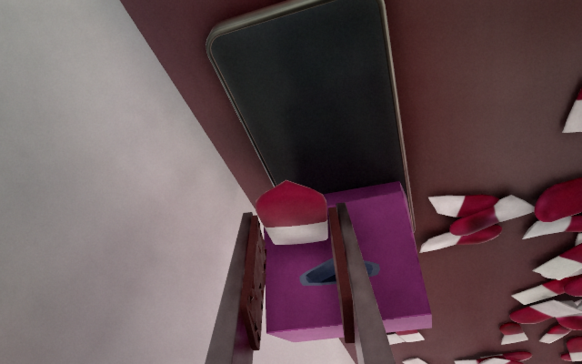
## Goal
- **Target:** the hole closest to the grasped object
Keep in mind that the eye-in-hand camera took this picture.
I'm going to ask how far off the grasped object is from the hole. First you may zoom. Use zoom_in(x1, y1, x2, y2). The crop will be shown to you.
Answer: zoom_in(190, 110, 410, 330)
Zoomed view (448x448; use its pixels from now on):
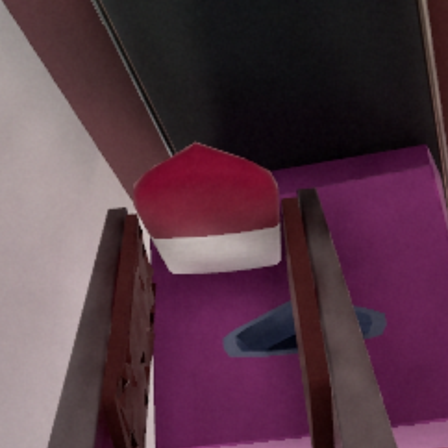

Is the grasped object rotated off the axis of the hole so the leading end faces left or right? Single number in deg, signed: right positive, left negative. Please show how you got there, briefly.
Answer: Leading end at [224, 261]
50 mm back along its center line: [197, 164]
If it were straight, that would be at [132, 157]
The difference has a component of 63.8 px right
At about 5.96 px/mm, that's 63.8 / 5.96 = 10.7 mm
Its tail end leans asin(10.7 / 50) = 12° that way, so its leading end points left
=> -12

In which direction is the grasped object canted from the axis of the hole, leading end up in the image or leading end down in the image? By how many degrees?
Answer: Up, 3°

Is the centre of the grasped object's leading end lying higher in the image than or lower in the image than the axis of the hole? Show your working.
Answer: Leading end at [224, 261], hole at [301, 323]
Gap along the axis ≈ 5.7 mm
Pushed straight in, it lands at [232, 269]
Its miss has a component of 61.0 px up in the image
Scale that way ≈ 4.52 px/mm
Offset = 61.0 / 4.52 = 13.5 mm
=> Higher
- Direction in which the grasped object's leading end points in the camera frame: [0.11, 0.44, 0.89]
